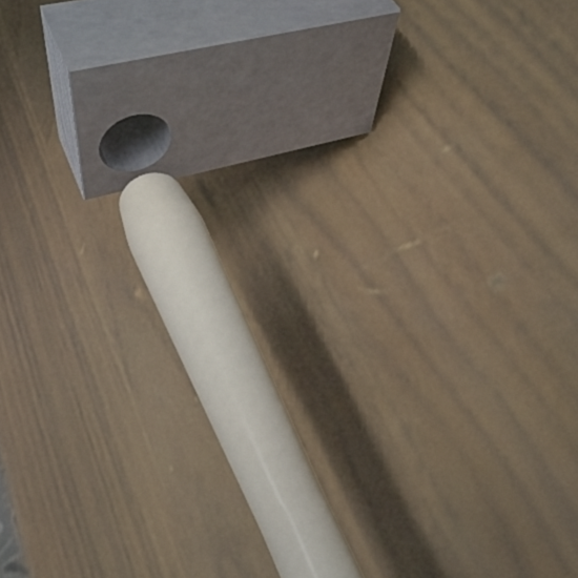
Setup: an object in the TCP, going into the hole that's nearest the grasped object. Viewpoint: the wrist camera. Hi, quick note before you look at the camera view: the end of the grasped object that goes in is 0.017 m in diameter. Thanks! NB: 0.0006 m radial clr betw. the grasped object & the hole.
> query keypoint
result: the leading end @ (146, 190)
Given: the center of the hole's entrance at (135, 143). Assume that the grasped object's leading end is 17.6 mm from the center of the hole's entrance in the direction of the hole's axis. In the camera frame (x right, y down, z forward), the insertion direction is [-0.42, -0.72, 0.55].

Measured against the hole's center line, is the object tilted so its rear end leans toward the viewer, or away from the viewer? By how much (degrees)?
toward, 1.2°
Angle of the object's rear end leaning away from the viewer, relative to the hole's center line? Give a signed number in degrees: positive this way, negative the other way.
-1.2
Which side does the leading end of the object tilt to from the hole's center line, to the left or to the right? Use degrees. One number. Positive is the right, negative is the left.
0.7
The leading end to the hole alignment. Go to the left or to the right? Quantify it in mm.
right, 2.3 mm
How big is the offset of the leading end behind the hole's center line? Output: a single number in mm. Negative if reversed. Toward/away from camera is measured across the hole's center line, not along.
-2.7
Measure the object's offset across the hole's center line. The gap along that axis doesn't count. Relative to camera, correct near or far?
Far
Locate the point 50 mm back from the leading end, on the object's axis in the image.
(224, 364)
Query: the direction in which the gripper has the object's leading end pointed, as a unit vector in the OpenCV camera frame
[-0.40, -0.72, 0.57]
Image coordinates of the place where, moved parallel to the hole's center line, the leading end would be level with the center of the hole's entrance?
(123, 140)
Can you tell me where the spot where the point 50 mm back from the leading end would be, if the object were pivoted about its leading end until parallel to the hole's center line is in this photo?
(228, 365)
